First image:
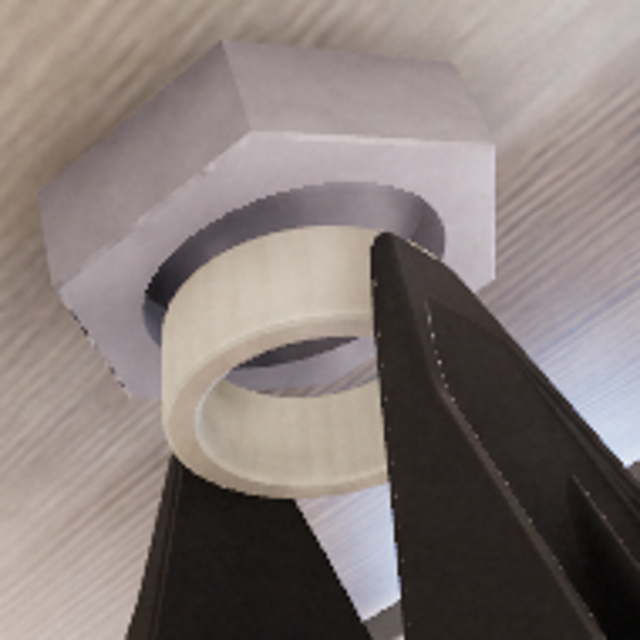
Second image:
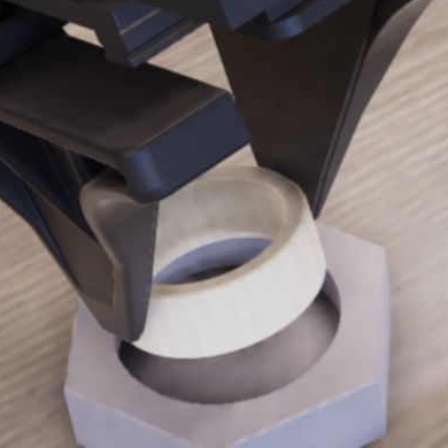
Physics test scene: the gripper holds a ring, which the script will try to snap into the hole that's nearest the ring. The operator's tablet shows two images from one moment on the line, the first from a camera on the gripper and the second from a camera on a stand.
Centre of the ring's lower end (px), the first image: [313, 329]
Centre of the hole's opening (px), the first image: [298, 284]
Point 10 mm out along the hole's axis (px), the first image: [318, 342]
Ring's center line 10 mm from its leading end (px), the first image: [321, 388]
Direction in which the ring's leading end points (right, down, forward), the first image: [-0.12, -0.71, 0.69]
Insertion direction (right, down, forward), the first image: [-0.29, -0.77, 0.56]
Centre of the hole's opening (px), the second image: [225, 316]
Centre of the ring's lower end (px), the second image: [220, 289]
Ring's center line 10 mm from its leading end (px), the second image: [207, 248]
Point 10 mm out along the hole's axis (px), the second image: [219, 281]
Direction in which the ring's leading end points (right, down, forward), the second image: [0.28, 0.80, 0.54]
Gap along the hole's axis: 7.8 mm
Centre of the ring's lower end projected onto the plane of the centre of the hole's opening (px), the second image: [226, 316]
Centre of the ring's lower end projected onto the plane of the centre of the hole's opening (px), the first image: [299, 284]

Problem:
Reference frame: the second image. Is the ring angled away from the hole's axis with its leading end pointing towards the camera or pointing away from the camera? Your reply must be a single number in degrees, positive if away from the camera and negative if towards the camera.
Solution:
-11

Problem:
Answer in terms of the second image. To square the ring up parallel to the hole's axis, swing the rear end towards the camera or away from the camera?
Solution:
Towards

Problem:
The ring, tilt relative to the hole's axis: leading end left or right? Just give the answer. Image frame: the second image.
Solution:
Right

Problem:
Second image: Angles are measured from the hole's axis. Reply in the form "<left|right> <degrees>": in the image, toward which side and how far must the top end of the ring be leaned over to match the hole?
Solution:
right 6

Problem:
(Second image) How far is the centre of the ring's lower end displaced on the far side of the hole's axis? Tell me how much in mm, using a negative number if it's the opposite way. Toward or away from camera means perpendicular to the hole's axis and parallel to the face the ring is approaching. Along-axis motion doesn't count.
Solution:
0.0

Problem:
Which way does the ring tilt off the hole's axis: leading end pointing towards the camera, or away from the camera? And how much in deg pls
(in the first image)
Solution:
Away, 10 deg

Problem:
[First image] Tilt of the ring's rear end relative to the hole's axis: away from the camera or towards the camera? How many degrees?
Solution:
Towards, 10 deg
